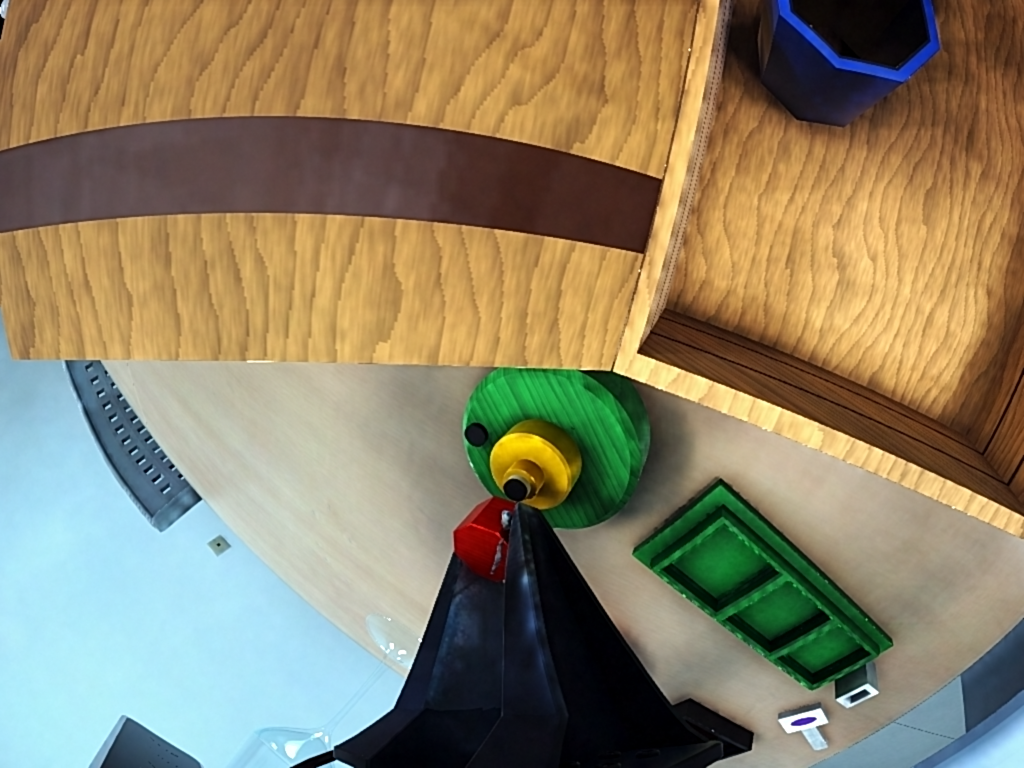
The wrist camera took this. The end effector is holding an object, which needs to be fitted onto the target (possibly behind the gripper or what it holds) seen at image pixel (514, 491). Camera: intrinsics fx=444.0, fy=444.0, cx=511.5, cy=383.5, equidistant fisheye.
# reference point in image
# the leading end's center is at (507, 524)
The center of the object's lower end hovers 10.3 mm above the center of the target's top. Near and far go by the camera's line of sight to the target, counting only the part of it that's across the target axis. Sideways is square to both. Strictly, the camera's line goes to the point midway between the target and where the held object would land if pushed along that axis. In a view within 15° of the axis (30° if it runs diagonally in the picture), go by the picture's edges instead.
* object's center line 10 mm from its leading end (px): (491, 544)
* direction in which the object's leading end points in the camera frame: [0.43, -0.35, 0.83]
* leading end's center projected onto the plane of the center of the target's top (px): (521, 506)
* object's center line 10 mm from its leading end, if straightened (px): (491, 544)

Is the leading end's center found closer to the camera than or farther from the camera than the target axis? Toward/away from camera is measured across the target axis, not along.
farther

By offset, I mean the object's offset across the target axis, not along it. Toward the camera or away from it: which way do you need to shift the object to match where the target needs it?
Toward
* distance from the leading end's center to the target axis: 5.5 mm
